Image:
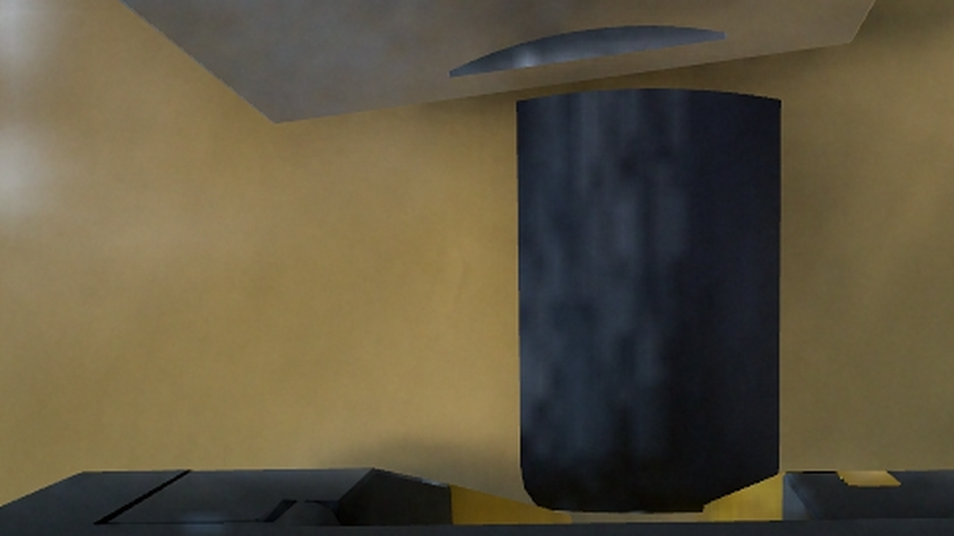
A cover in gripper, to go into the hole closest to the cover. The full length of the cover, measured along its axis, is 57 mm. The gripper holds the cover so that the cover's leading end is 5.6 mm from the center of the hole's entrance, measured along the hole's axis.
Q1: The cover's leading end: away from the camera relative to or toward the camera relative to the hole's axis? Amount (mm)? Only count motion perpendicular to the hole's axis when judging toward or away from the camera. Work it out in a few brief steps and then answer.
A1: Leading end at [649, 95], hole at [585, 44]
Gap along the axis ≈ 5.6 mm
Pushed straight in, it lands at [643, 56]
Its miss has a component of 20.5 px away from the camera
Scale that way ≈ 3.82 px/mm
Offset = 20.5 / 3.82 = 5.4 mm
So: 5.4 mm away

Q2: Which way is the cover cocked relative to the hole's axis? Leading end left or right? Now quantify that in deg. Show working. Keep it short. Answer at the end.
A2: Leading end at [649, 95]
50 mm back along its center line: [648, 463]
If it were straight, that would be at [703, 466]
The difference has a component of 53.6 px left
At about 7.49 px/mm, that's 53.6 / 7.49 = 7.2 mm
Its rear end leans asin(7.2 / 50) = 8° that way, so its leading end points right
So: 8° right

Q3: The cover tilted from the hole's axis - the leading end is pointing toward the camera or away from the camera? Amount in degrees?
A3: 7° toward
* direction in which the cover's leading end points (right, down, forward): [0.00, -1.00, -0.05]
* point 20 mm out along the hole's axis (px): [606, 195]
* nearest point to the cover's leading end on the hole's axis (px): [591, 86]
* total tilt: 11°
